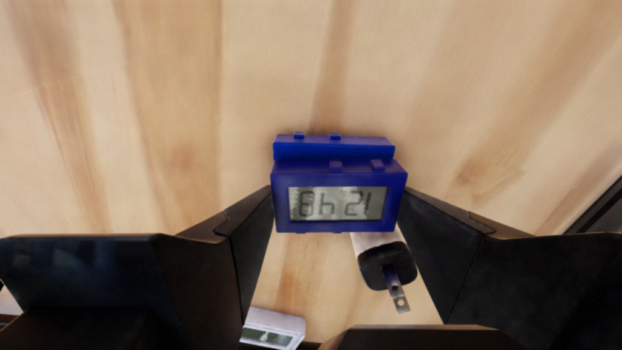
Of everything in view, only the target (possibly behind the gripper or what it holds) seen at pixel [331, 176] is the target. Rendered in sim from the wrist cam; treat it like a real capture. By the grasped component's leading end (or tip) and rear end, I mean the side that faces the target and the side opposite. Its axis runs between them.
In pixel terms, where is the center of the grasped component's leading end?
(333, 188)
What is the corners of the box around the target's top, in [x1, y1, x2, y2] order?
[271, 142, 397, 204]
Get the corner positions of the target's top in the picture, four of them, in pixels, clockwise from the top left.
(271, 142), (397, 145), (383, 204), (274, 202)
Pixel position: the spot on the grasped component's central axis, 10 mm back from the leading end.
(336, 199)
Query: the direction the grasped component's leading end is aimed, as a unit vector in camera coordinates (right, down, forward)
[-0.01, -0.48, 0.88]
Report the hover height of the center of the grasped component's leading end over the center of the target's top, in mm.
0.9
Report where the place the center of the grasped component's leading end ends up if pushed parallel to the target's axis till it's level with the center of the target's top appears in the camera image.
(333, 187)
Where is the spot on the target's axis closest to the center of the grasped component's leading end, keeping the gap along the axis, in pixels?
(332, 176)
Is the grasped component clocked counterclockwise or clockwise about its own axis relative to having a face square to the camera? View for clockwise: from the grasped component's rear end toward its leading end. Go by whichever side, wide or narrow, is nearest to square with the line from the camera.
Clockwise
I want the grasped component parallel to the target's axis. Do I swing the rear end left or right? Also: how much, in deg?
0 deg
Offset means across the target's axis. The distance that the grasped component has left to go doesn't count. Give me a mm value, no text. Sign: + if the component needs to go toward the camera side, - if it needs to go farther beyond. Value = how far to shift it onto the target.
6.7
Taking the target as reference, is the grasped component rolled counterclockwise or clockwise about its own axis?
Counterclockwise
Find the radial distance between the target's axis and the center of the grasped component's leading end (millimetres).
6.7
